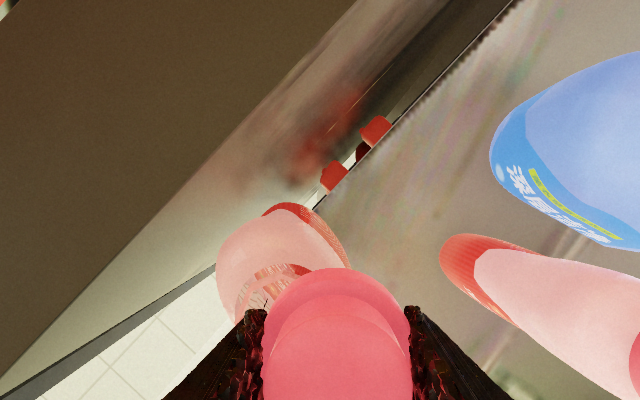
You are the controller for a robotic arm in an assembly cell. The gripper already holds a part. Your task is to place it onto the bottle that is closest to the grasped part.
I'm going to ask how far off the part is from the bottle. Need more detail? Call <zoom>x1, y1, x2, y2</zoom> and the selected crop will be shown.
<zoom>180, 70, 510, 400</zoom>
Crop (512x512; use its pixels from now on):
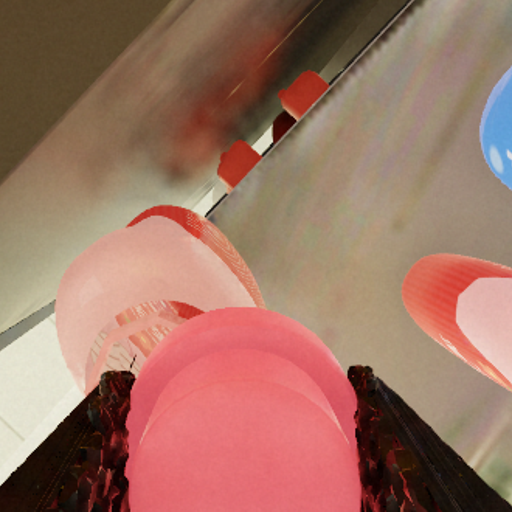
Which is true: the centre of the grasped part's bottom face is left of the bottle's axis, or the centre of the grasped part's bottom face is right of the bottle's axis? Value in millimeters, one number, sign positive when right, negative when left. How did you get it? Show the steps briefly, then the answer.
Leading end at (241, 418), bottle at (158, 391)
Gap along the axis ≈ 26.0 mm
Pushed straight on, it lands at (237, 372)
Its miss has a component of 75.7 px right
Scale that way ≈ 4.9 px/mm
Offset = 75.7 / 4.9 = 15.4 mm
Answer: 15.4
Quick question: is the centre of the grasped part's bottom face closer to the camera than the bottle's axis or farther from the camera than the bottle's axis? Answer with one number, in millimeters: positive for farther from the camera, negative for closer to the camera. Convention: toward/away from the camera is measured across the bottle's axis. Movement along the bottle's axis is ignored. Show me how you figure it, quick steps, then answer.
Leading end at (241, 418), bottle at (158, 391)
Gap along the axis ≈ 26.0 mm
Pushed straight on, it lands at (237, 372)
Its miss has a component of 29.3 px closer to the camera
Scale that way ≈ 4.87 px/mm
Offset = 29.3 / 4.87 = 6.0 mm
Answer: -6.0
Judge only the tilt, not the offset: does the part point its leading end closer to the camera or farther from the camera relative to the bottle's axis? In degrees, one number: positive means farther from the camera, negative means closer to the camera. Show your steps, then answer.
Leading end at (241, 418)
20 mm back along its center line: (243, 472)
If it were straight, that would be at (246, 475)
The difference has a component of 3.0 px closer to the camera
At about 7.68 px/mm, that's 3.0 / 7.68 = 0.4 mm
Its tail end leans asin(0.4 / 20) = 1° that way, so its leading end points farther from the camera
Answer: 1
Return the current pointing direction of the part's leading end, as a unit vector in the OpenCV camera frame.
[0.03, 0.01, 1.00]
